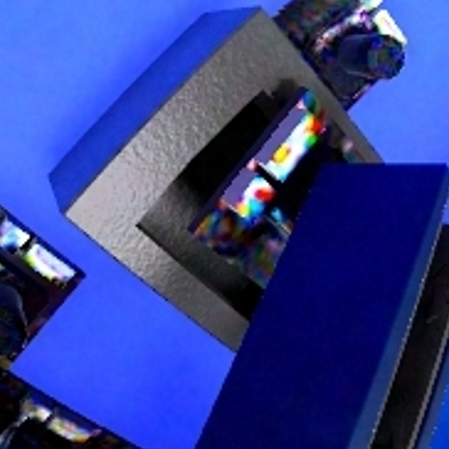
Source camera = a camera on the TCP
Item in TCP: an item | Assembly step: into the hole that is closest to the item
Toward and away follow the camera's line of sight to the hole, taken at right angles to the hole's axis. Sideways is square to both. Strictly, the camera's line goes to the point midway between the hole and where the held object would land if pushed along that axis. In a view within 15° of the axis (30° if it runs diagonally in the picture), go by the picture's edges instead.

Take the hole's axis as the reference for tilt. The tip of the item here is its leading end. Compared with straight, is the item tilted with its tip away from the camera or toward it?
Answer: It's tilted with its tip toward the camera.

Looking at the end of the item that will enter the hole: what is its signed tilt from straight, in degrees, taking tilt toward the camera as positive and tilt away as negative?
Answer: 12.3°

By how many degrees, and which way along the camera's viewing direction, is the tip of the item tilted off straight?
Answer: 12.3° toward the camera

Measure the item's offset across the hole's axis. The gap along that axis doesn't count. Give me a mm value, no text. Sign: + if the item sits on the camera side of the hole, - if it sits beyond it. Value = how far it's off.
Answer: -3.7

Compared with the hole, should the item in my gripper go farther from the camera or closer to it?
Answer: It should go closer to the camera.

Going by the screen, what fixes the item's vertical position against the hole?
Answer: Bring it lower

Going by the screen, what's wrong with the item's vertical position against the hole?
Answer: It's high

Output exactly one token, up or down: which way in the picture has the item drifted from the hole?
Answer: up

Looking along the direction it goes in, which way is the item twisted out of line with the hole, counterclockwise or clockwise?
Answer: It's twisted 3.5° counterclockwise out of line.

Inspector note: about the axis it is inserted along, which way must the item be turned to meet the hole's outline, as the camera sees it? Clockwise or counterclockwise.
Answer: clockwise
